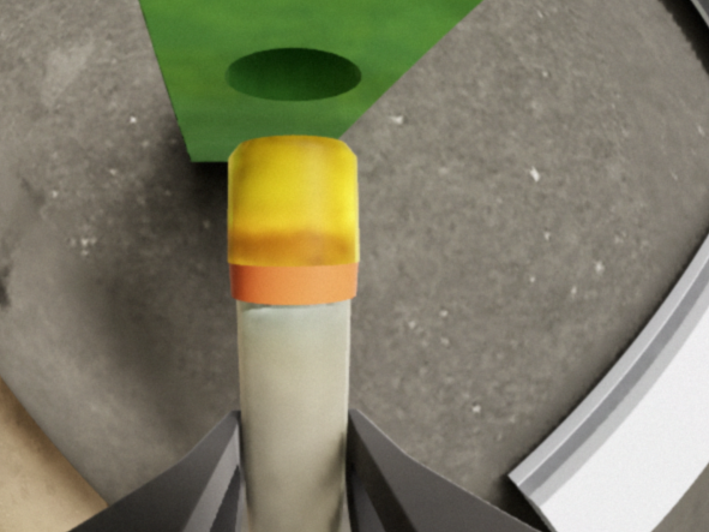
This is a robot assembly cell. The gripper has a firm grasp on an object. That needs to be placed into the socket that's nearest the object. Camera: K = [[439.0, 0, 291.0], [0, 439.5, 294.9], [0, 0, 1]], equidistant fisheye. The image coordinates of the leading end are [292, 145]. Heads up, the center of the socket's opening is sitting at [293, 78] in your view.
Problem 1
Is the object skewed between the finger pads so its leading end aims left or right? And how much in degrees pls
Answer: 0°
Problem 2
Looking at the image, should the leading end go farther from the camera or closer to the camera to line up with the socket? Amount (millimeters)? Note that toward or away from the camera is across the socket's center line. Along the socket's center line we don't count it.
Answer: Closer, 3 mm
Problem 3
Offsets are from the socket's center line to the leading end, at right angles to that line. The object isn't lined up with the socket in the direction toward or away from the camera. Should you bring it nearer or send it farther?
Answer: Nearer
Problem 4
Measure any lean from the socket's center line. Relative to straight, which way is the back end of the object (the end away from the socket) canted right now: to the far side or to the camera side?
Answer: Far side
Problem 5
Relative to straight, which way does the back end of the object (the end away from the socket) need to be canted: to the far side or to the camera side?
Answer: Camera side
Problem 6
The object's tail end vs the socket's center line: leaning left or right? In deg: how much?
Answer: Right, 1°
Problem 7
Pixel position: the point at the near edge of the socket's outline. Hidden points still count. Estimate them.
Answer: [293, 47]
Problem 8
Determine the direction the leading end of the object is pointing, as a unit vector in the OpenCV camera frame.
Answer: [-0.01, -0.99, -0.16]
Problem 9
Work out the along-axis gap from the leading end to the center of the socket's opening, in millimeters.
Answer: 15 mm
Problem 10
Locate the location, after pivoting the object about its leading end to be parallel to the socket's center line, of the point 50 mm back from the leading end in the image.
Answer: [291, 370]
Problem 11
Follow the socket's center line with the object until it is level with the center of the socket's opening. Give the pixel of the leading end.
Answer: [292, 83]
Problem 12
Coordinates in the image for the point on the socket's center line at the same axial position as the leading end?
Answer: [292, 141]
